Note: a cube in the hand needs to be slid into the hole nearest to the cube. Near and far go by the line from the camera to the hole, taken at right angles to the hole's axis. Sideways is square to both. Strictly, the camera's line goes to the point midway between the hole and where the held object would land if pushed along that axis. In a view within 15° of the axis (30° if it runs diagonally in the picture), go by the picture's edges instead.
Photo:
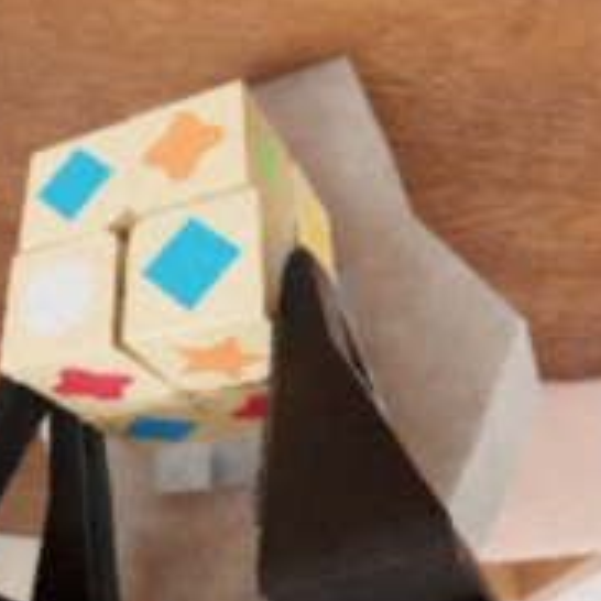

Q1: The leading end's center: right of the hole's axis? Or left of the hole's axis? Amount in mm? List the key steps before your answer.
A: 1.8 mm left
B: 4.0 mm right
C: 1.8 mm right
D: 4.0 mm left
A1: Leading end at (235, 333), hole at (254, 380)
Gap along the axis ≈ 19.9 mm
Pushed straight in, it lands at (268, 371)
Its miss has a component of 16.4 px right
Scale that way ≈ 4.11 px/mm
Offset = 16.4 / 4.11 = 4.0 mm
Answer: B

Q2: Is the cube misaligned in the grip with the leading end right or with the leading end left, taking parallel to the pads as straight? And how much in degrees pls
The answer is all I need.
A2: 1 degree left

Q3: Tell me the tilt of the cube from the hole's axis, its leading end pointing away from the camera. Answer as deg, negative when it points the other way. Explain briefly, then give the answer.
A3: Leading end at (235, 333)
50 mm back along its center line: (122, 221)
If it were straight, that would be at (122, 202)
The difference has a component of 13.5 px towards the camera
At about 3.57 px/mm, that's 13.5 / 3.57 = 3.8 mm
Its back end leans asin(3.8 / 50) = 4° that way, so its leading end points away from the camera
Answer: +4

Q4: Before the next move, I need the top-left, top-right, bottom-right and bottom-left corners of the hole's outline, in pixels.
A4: (166, 312), (349, 267), (364, 463), (154, 494)
